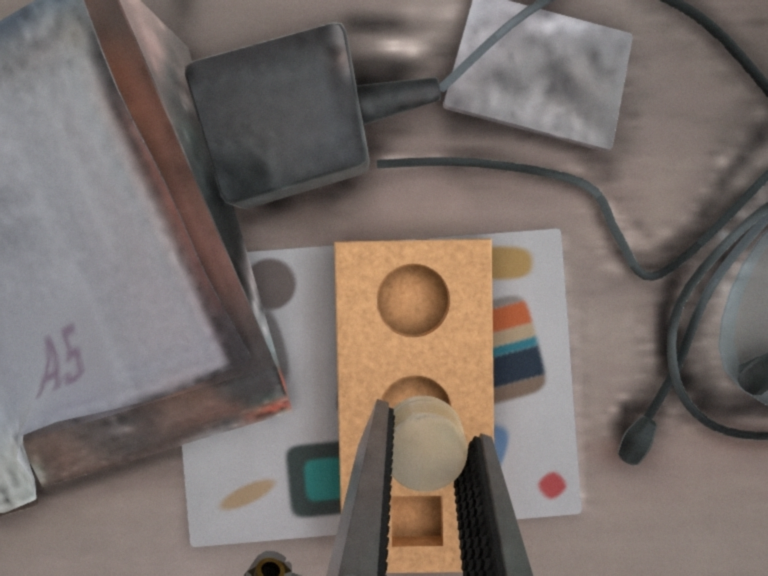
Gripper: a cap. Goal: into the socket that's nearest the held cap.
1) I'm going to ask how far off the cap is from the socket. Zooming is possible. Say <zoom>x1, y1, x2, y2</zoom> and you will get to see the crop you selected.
<zoom>300, 320, 500, 520</zoom>
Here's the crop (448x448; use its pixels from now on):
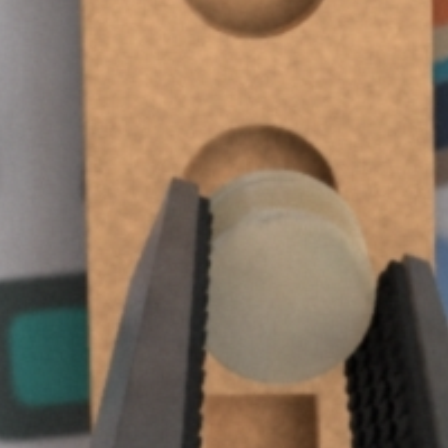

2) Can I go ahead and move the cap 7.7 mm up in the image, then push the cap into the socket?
No. That move goes the wrong way. Tilt the cap's back end 2.3 degrees left and 7.3 degrees up in the image, pivoting on its leading end. Move the cap 7.7 mm down in the image. Then push it straight in.

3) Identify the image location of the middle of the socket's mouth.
(258, 205)

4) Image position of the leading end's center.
(272, 254)

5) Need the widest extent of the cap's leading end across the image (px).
182

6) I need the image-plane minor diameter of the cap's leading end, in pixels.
170

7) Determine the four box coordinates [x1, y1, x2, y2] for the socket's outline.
[176, 124, 340, 286]

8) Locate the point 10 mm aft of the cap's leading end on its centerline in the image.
(278, 281)

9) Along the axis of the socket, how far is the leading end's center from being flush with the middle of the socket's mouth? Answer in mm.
Can't tell exactly when looking along the axis: roughly 47 to 75 mm. A side view would settle it.

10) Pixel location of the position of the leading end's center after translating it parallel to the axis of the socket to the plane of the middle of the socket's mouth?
(257, 170)

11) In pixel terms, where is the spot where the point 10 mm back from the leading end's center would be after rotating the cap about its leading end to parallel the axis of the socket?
(275, 273)

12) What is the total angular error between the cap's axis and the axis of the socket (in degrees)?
7.7
